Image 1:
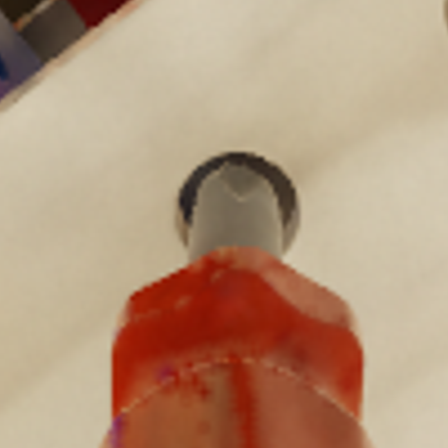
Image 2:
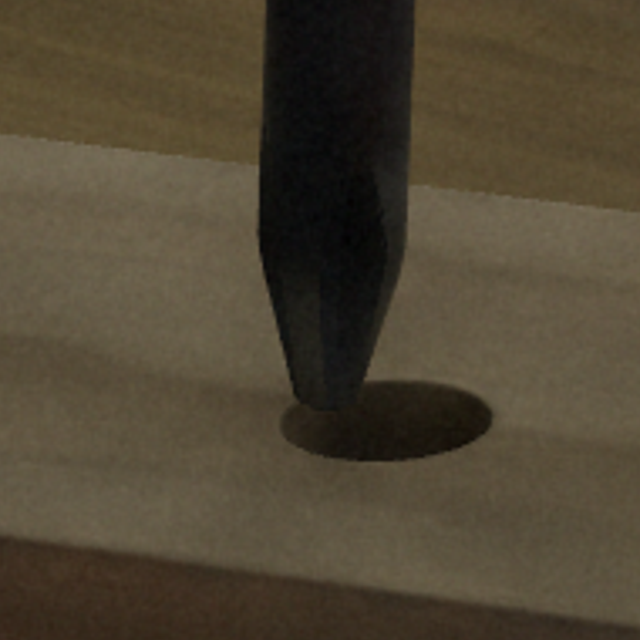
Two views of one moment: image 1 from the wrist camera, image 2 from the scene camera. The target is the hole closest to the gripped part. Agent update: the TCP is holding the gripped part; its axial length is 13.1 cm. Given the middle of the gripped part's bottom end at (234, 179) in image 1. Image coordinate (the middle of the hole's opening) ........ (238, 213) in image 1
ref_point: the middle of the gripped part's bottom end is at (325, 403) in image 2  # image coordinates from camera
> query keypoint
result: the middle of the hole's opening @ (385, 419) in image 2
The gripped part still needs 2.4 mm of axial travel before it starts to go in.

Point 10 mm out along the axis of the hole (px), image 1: (238, 237)
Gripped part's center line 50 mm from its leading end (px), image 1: (235, 357)
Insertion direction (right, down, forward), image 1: [-0.01, -0.04, 1.00]
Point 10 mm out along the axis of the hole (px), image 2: (379, 285)
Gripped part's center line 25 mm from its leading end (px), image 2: (338, 61)
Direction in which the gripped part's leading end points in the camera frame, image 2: [-0.03, 0.93, 0.36]
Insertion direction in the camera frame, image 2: [0.05, 0.92, 0.39]
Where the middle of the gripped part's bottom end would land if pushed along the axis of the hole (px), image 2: (327, 435)
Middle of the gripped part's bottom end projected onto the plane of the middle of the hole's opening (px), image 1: (234, 173)

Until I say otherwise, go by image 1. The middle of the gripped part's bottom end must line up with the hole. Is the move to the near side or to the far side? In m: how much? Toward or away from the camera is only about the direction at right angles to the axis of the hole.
Far side, 0.005 m

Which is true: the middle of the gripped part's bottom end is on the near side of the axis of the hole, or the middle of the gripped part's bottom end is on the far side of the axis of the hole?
Near side

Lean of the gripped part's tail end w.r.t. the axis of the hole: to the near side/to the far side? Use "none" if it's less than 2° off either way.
Far side

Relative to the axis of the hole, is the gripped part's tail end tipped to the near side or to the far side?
Far side
